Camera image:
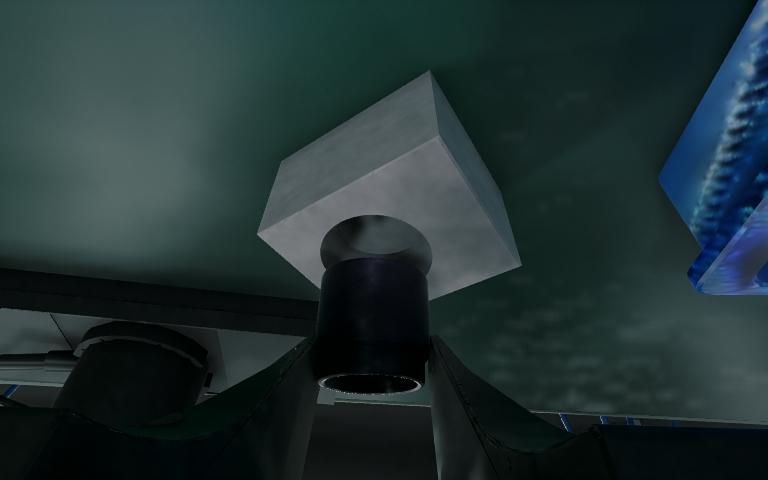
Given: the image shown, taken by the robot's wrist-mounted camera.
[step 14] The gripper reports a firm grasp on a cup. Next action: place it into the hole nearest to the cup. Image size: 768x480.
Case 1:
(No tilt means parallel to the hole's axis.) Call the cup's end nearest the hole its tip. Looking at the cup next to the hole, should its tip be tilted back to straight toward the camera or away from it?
Its tip should be tilted back away from the camera.
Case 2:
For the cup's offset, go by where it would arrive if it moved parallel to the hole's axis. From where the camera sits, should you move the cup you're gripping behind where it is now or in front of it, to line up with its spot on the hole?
In front
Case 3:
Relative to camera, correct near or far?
Near
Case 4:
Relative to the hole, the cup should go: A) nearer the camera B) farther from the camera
A
